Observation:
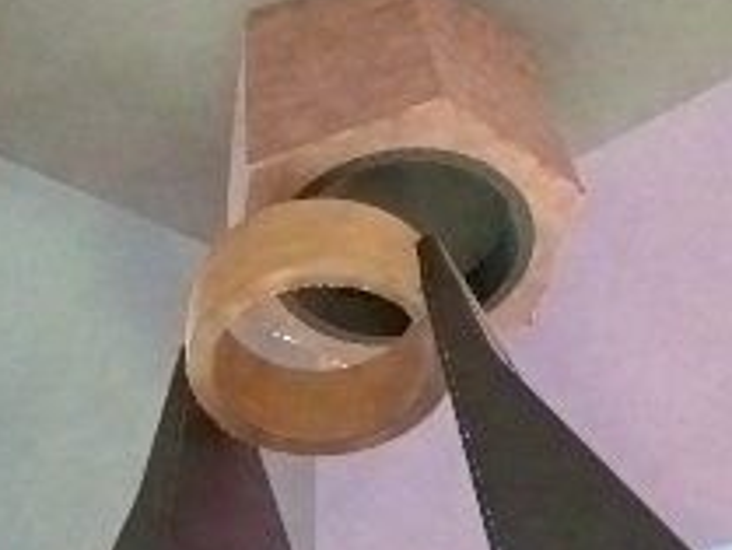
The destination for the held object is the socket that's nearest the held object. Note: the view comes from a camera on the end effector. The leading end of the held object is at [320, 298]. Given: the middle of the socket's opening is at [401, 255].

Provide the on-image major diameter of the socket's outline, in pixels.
239 px

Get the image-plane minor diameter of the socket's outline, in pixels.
172 px

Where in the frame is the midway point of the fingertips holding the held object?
[327, 310]

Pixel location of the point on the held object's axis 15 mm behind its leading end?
[322, 365]

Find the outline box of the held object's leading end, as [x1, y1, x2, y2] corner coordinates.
[193, 196, 444, 385]

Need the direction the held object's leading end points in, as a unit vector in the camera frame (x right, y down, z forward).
[-0.05, -0.59, 0.81]

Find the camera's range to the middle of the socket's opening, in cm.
17.3 cm

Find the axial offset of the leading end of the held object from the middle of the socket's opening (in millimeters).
13 mm

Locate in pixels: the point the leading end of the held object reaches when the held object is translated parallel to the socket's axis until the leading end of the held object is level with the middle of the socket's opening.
[314, 244]

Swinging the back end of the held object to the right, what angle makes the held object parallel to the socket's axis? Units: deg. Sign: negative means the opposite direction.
+2

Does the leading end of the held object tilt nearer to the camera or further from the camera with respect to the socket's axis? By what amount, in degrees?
Further, 4 degrees

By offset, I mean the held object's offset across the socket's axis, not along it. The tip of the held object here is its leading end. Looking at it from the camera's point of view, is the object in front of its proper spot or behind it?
front

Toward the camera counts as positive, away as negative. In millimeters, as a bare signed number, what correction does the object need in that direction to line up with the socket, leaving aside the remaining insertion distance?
-6
